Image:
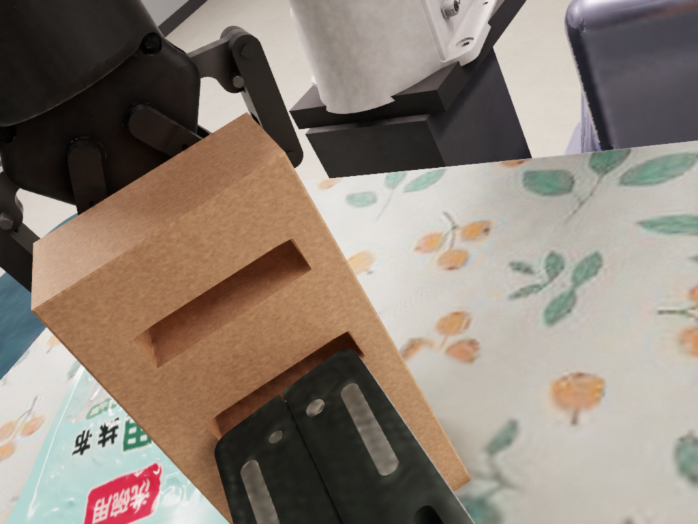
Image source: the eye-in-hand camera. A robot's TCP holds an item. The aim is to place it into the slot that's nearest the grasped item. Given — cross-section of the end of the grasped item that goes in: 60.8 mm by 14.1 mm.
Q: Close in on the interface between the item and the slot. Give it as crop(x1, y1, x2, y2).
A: crop(130, 254, 400, 524)
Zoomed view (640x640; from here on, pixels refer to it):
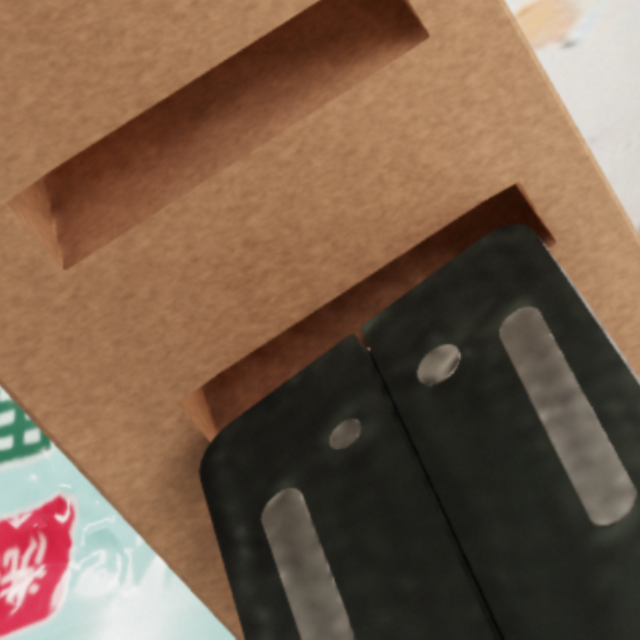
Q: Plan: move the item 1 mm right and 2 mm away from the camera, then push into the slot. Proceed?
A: No. That move goes the wrong way. Swing the item's rear end 2° away from the camera, pivoting on its leading end. Twist it 4° clockwise, as seen from its rear end. Shift the item 1 mm right and 2 mm toward the camera. Then push it straight in.
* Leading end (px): [380, 357]
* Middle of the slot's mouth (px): [371, 320]
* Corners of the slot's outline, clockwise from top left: [175, 401], [517, 178], [557, 243], [225, 460]
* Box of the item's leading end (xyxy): [207, 220, 547, 491]
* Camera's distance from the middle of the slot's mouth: 27.4 cm
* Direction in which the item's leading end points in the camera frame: [-0.33, -0.39, 0.86]
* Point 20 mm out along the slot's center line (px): [409, 397]
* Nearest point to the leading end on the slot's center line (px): [382, 342]
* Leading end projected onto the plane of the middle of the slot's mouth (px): [369, 334]
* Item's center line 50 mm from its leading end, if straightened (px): [490, 582]
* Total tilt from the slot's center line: 2°
